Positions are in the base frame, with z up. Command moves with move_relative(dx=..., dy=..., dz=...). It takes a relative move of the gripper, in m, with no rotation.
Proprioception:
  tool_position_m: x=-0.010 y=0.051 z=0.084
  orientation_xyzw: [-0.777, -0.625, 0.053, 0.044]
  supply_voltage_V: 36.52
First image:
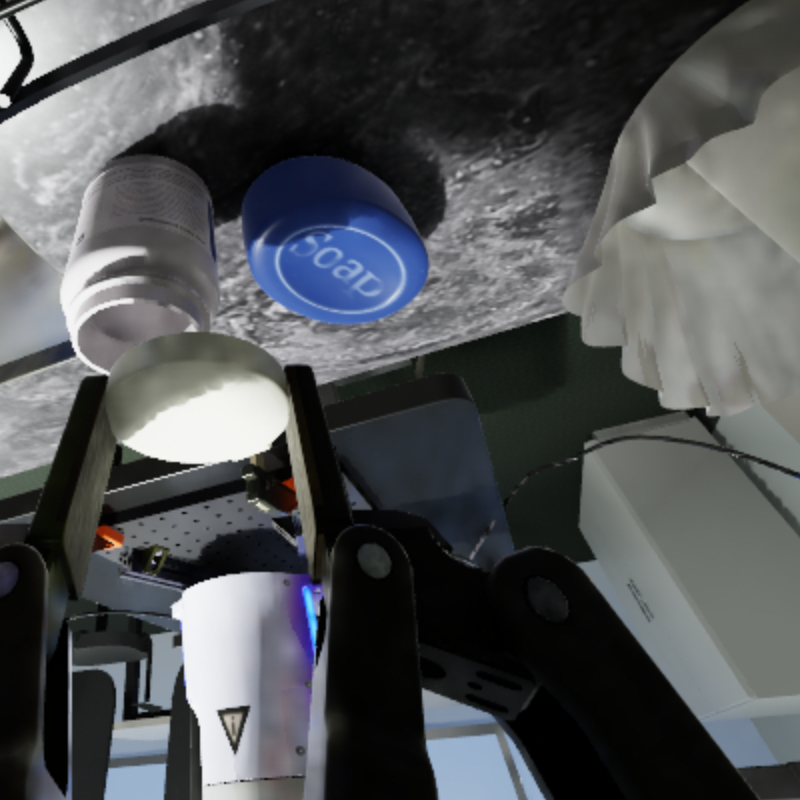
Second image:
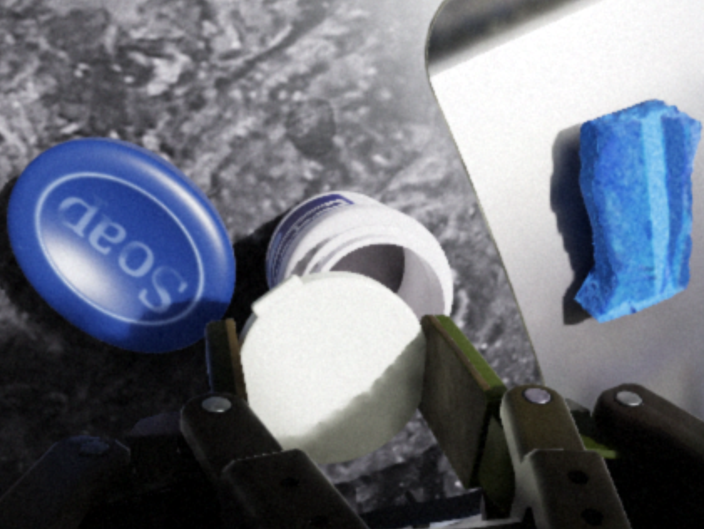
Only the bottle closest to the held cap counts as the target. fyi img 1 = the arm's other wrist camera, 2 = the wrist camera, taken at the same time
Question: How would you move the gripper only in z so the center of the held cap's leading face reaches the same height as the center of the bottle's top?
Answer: move_relative(dx=0.000, dy=0.000, dz=-0.020)
